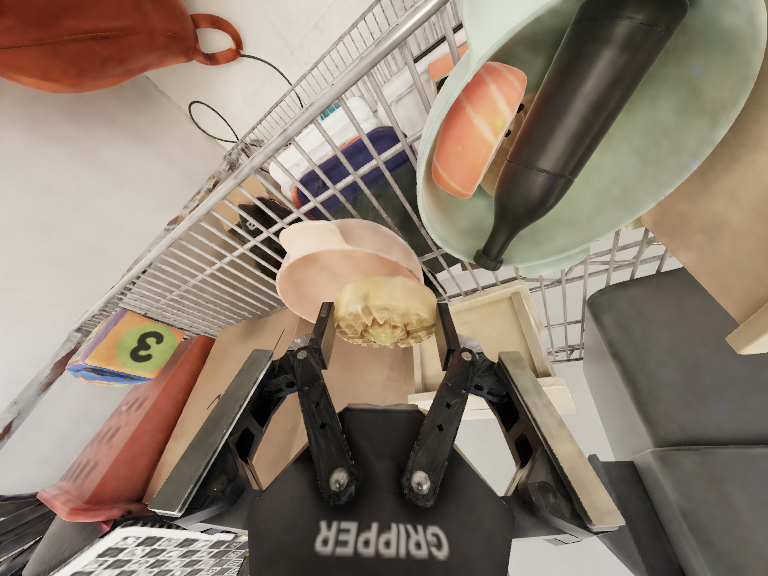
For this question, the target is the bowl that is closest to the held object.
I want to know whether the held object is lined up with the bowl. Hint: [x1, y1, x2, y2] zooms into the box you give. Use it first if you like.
[120, 80, 520, 480]
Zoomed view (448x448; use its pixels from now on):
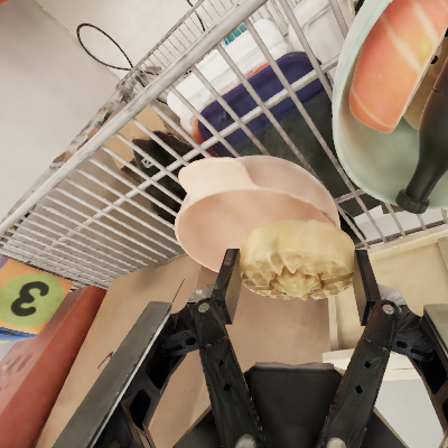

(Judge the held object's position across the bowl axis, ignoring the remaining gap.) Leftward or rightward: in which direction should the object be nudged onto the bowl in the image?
Leftward

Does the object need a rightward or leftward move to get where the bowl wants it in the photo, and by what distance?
Leftward, 25.6 mm

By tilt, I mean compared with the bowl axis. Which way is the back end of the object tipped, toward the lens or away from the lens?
Away from the lens

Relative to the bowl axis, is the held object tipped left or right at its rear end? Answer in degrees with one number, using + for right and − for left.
0

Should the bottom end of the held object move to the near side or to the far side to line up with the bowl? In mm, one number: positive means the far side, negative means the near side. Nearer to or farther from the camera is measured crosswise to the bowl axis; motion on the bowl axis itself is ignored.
17.6

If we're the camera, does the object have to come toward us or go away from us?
away from us

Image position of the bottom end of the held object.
[297, 249]

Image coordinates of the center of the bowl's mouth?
[260, 246]

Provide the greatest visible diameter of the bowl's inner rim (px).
162 px

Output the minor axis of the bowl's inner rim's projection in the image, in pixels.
89 px

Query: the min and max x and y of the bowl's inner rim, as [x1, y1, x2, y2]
[178, 190, 339, 281]

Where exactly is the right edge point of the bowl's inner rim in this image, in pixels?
[337, 252]

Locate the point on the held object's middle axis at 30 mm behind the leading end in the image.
[296, 293]

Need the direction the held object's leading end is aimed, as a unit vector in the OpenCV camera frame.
[0.03, -0.83, 0.56]

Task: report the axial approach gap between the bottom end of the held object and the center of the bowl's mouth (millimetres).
11.5 mm

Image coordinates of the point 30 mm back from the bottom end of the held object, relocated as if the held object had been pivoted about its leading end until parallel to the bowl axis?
[296, 292]

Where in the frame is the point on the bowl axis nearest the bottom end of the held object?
[258, 260]
